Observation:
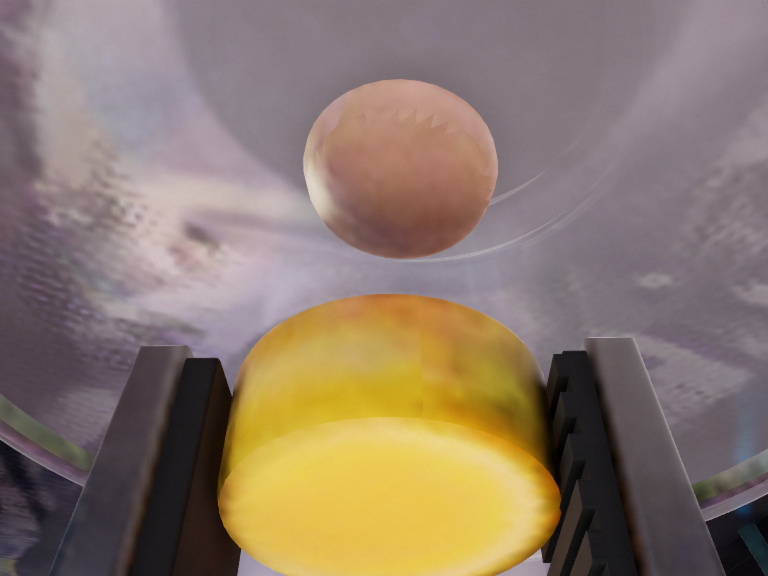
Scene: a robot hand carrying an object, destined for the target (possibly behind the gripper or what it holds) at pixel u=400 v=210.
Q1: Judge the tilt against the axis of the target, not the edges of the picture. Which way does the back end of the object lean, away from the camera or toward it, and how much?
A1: Toward the camera, 6.1 degrees.

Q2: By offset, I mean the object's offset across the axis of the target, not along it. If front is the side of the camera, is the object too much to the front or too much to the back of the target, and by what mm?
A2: Too much to the back, 6 mm.

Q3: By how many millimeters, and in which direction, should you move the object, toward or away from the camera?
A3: 6 mm toward the camera
